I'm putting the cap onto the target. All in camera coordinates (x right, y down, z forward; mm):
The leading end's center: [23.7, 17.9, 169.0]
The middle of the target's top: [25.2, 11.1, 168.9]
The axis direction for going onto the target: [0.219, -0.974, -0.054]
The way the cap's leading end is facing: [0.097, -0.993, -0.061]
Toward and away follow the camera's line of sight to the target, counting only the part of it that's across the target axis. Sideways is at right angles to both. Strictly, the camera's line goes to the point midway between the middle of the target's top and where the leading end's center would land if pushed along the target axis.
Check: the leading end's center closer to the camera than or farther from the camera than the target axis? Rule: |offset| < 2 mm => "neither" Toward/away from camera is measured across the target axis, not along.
neither

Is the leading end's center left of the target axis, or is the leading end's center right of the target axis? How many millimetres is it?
0.0 mm

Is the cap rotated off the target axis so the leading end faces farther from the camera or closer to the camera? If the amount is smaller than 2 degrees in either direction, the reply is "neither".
neither

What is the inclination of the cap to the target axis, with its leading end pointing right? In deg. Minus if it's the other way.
-7
